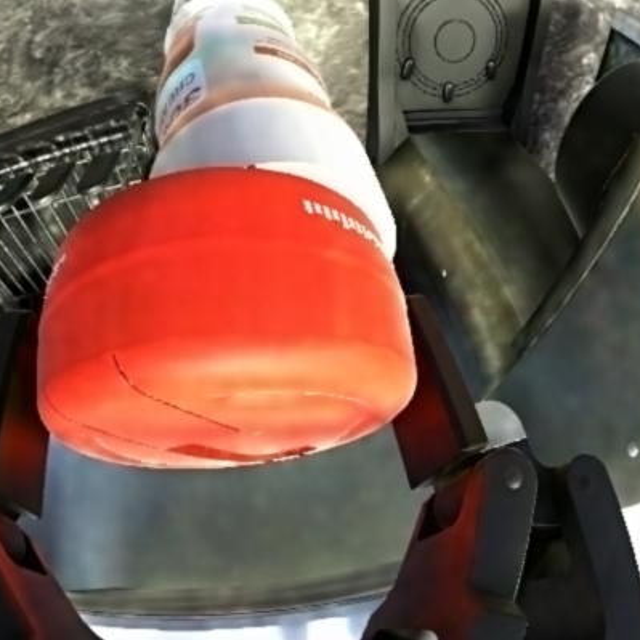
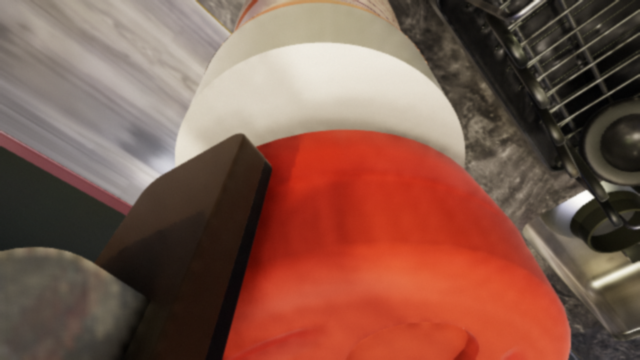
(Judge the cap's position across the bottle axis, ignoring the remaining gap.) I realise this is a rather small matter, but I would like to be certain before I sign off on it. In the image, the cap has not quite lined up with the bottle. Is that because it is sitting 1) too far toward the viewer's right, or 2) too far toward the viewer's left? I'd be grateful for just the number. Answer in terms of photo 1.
2
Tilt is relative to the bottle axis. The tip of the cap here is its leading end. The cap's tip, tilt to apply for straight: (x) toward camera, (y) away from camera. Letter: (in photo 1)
y
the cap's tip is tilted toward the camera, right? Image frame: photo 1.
yes
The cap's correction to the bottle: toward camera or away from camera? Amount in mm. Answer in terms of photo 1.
Away from camera, 8 mm.
